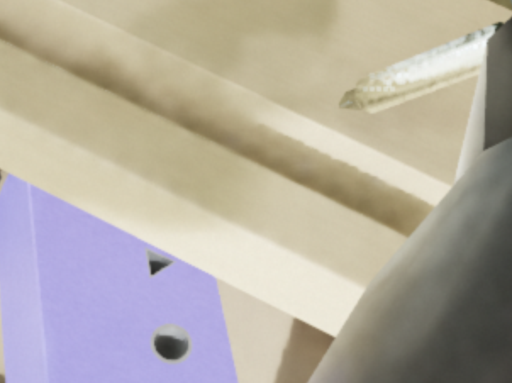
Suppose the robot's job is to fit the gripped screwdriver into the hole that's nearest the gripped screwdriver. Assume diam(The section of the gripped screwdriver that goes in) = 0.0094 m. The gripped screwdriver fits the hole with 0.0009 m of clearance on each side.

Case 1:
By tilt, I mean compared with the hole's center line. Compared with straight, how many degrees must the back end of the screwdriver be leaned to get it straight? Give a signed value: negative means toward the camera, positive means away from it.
+11°
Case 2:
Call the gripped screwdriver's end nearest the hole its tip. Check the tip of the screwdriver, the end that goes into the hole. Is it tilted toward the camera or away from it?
Away from it
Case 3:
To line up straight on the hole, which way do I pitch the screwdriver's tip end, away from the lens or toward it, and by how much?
Toward the lens, 11°
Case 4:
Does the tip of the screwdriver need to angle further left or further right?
Further right
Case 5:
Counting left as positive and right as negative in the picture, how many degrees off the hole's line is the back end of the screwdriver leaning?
-22°
